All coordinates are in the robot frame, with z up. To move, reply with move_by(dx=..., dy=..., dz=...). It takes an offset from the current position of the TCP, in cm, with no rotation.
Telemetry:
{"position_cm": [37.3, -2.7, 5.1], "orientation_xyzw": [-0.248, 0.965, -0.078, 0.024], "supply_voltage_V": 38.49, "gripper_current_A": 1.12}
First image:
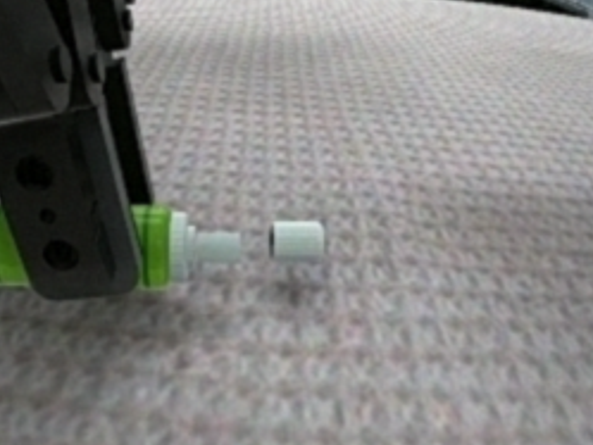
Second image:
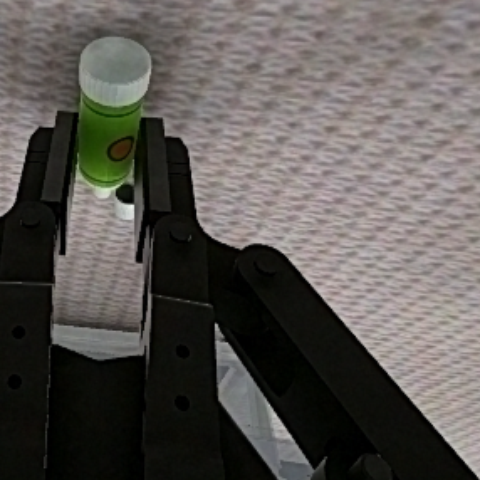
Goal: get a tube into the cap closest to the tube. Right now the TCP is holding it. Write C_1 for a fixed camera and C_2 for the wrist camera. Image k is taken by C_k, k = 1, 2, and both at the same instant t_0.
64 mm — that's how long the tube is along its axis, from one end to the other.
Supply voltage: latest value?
38.49 V
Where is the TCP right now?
[37.3, -2.7, 5.1]
